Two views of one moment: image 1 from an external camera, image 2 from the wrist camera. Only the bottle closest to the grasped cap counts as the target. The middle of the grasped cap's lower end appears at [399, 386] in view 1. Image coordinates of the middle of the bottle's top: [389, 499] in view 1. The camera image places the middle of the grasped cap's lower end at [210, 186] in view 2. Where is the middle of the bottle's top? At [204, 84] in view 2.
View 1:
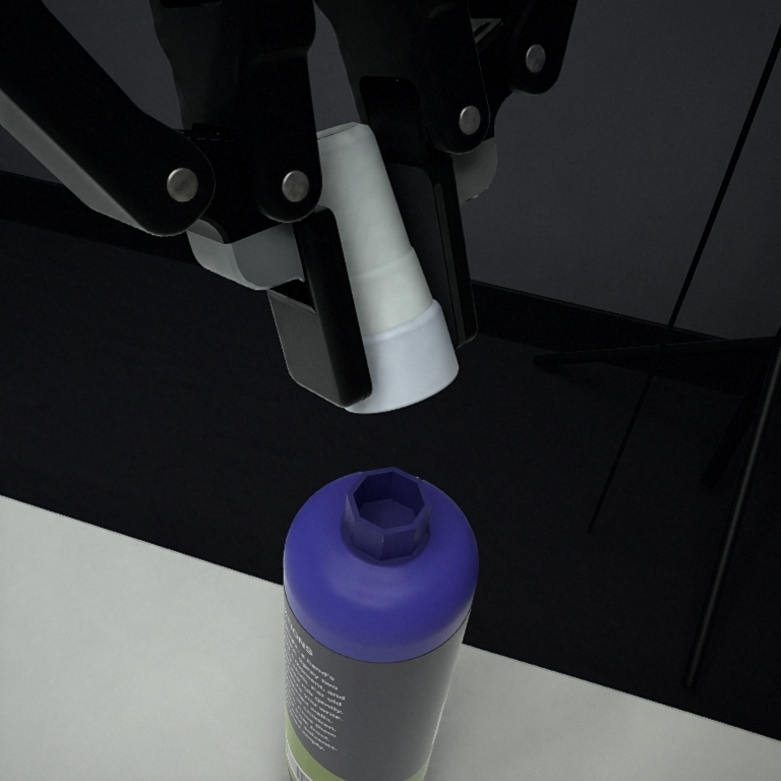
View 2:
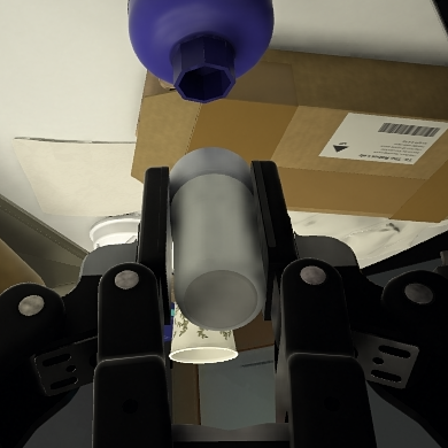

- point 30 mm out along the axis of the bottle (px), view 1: [400, 414]
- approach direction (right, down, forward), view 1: [-0.08, 0.69, 0.72]
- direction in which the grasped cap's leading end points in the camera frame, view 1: [0.29, 0.90, 0.33]
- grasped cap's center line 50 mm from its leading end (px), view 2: [220, 296]
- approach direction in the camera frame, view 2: [-0.02, -0.88, 0.47]
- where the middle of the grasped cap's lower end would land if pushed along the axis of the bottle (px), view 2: [203, 82]
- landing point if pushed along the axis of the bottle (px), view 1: [386, 498]
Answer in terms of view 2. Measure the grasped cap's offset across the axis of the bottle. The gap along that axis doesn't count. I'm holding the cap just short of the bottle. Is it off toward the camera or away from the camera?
It's off toward the camera.
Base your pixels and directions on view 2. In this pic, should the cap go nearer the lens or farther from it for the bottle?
Farther
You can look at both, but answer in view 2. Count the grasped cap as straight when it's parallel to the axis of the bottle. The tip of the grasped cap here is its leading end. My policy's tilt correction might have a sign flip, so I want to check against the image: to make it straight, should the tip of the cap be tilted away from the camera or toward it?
The tip should be tilted toward the camera.
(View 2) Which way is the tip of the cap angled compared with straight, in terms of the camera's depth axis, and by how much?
Away from the camera, 33.7°
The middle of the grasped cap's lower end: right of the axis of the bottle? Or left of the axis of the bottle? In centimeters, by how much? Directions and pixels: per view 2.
0.0 cm
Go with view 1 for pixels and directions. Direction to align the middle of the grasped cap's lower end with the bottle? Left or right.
right
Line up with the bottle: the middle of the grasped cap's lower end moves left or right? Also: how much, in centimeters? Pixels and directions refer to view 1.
right, 0.1 cm
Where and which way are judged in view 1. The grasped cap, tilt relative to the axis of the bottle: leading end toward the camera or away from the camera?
toward
